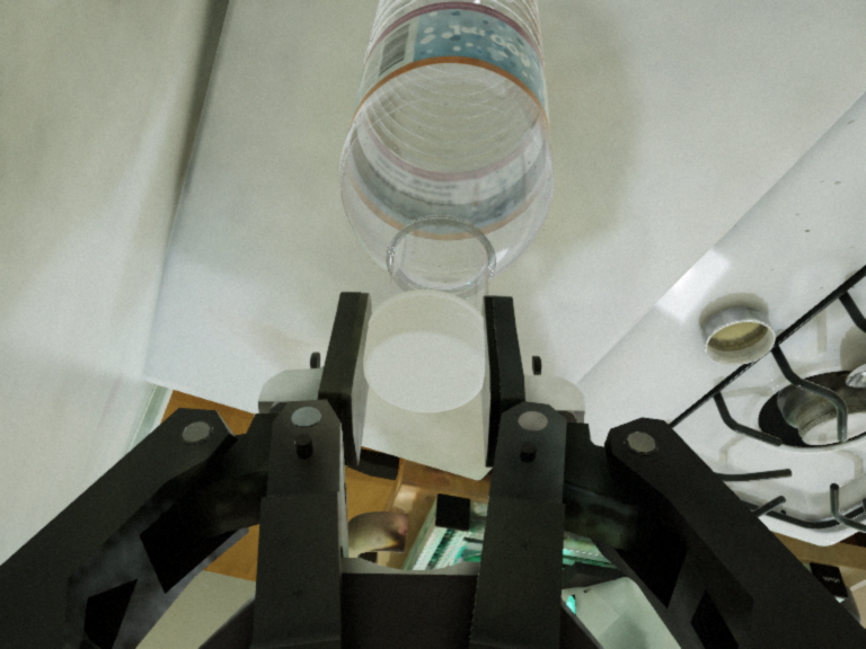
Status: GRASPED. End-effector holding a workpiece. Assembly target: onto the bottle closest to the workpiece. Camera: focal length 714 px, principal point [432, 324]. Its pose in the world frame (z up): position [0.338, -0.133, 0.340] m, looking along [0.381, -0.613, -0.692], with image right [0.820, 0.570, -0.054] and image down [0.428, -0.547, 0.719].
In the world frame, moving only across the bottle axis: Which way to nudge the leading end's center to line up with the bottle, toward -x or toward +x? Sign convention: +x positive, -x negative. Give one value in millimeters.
1
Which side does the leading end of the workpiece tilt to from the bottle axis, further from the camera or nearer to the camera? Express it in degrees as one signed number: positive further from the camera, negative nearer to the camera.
4
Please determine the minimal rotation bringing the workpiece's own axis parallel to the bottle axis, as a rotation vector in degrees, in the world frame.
[3, 3, 0]
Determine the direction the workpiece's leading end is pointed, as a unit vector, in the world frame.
[0.04, -0.05, -1.00]
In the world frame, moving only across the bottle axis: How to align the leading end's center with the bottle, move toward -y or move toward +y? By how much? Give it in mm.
1 mm +y
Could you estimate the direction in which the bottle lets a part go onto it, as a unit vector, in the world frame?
[0.00, 0.00, -1.00]
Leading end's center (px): [428, 336]
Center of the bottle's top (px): [440, 265]
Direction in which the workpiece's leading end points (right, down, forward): [0.06, -0.67, 0.74]
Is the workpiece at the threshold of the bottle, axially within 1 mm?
No
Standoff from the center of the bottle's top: 25 mm
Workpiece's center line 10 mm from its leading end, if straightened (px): [425, 368]
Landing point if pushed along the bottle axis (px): [433, 264]
